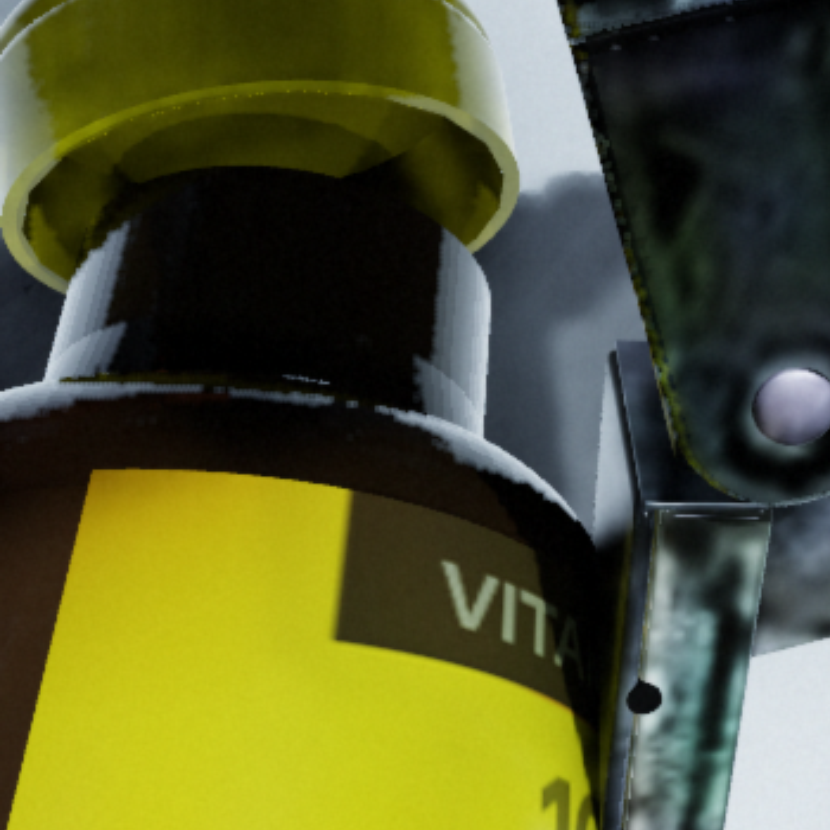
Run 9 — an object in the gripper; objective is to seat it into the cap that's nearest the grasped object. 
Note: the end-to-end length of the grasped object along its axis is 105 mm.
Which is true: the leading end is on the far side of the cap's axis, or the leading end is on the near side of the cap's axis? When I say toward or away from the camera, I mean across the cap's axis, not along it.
Near side

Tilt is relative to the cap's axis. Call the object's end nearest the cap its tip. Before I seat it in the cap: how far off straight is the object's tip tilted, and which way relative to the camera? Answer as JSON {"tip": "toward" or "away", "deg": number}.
{"tip": "away", "deg": 11}

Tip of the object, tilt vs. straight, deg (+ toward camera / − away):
-11°

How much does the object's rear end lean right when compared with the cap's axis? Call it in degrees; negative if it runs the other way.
-14

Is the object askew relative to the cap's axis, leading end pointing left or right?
Right

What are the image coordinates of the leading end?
[293, 294]

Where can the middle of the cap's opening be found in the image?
[279, 218]

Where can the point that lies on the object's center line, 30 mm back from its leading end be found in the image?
[235, 659]

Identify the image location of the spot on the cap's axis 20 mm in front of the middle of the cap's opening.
[318, 445]

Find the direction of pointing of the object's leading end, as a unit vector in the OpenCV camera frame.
[-0.06, -0.84, 0.53]

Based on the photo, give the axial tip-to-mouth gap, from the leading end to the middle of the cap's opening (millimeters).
7.9 mm

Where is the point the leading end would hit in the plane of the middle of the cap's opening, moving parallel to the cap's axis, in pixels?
[278, 206]
